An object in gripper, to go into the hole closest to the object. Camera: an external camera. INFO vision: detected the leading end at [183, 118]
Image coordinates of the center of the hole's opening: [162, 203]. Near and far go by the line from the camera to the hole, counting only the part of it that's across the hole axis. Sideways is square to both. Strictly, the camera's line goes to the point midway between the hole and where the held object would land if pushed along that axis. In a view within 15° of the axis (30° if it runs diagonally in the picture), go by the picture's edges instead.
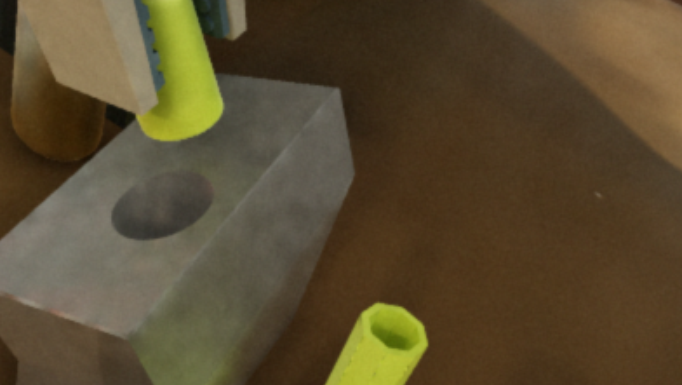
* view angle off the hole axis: 55°
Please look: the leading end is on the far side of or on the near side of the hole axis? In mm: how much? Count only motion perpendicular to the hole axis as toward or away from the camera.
far side, 8.0 mm
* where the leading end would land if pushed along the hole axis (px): [200, 166]
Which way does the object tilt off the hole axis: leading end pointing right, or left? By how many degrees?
0°
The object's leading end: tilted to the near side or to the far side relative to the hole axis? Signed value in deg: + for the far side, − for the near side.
1
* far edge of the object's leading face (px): [174, 99]
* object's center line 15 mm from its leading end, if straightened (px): [158, 50]
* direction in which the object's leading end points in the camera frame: [0.16, 0.72, 0.67]
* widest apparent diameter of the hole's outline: 108 px
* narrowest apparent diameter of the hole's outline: 61 px
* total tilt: 1°
